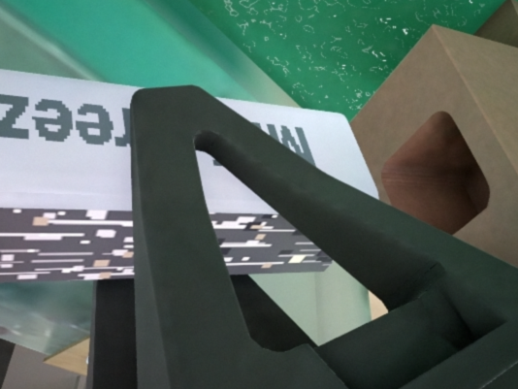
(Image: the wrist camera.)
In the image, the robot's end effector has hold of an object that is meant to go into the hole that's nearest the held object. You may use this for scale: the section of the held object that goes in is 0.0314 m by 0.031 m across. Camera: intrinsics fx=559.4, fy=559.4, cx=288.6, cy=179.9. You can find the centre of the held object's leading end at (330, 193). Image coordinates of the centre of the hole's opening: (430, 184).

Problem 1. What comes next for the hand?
Tilt the object's back end 4 degrees to the near side, pivoting on its leading end. Roll it 3 degrees clockwise, as seen from its back end. Move the object 3.9 mm toward the top of the picture. Then guide it straight in.
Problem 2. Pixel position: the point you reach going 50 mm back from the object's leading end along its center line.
(126, 184)
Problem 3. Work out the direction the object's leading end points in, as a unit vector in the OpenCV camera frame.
[0.87, 0.05, 0.49]
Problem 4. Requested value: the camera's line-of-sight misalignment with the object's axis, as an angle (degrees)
57 degrees
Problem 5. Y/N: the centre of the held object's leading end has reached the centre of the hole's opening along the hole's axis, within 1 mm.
no
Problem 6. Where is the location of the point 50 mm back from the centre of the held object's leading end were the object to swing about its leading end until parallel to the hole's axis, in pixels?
(130, 184)
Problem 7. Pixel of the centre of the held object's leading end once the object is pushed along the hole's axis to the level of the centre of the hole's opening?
(430, 197)
